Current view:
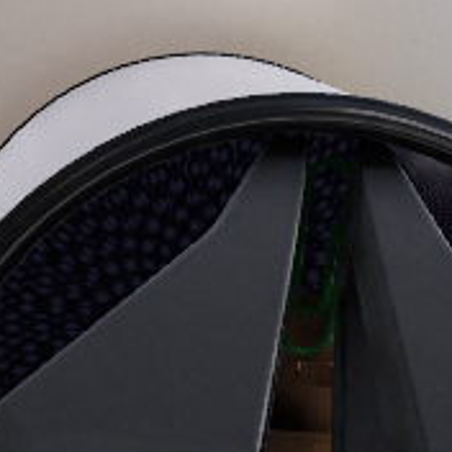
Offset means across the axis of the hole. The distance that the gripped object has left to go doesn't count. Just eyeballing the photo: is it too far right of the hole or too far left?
It's too far left.
